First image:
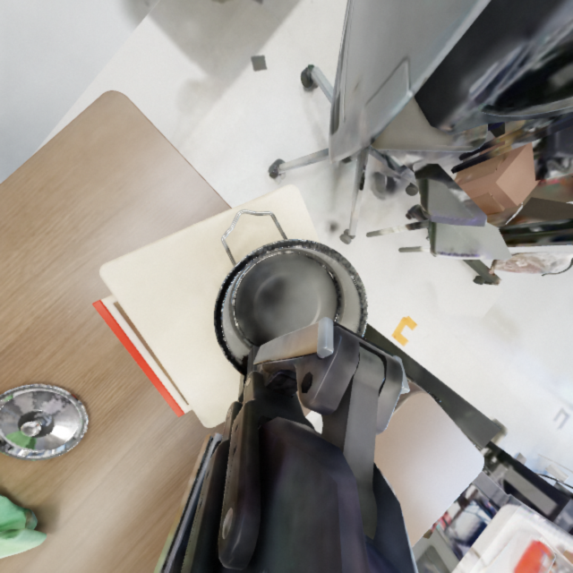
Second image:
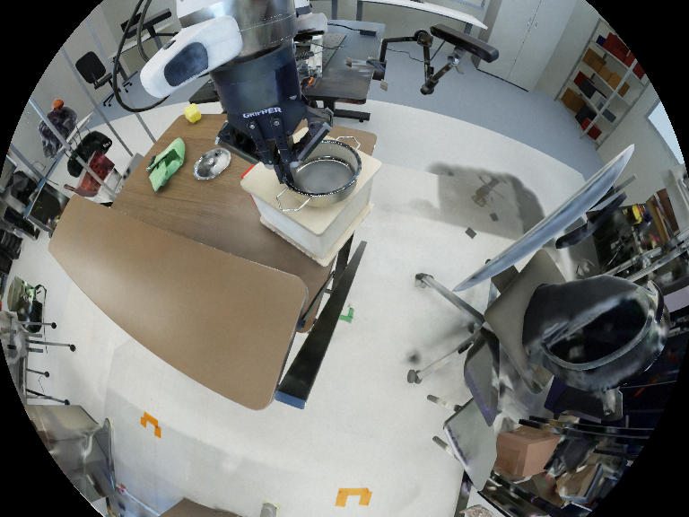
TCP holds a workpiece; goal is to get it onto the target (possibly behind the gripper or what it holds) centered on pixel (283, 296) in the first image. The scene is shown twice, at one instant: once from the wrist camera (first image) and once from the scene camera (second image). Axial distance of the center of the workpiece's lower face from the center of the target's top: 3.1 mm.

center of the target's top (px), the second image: (327, 178)

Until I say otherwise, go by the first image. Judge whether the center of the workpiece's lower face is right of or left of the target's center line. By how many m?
0.003 m right

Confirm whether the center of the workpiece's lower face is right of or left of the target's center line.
right
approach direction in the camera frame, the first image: [-0.20, -0.14, 0.97]

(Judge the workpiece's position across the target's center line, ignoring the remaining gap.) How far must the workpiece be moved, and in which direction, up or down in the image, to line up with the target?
7 mm up

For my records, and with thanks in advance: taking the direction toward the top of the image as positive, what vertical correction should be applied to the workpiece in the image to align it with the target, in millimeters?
+7 mm
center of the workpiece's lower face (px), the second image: (323, 180)
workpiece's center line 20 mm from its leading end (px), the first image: (292, 313)
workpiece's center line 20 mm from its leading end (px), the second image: (321, 170)
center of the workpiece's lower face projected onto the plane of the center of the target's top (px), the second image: (323, 182)
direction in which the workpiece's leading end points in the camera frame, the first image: [-0.15, -0.18, 0.97]

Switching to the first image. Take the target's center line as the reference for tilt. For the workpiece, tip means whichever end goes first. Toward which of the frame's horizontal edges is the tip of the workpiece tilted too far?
Toward the top edge

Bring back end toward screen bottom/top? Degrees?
Toward screen top, 2°
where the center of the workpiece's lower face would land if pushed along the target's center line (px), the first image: (287, 304)
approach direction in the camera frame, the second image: [-0.03, 0.37, 0.93]
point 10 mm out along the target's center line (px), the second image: (326, 174)
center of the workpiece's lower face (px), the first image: (287, 305)
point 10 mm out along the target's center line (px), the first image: (285, 298)
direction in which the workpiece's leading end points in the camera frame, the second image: [0.03, 0.39, 0.92]
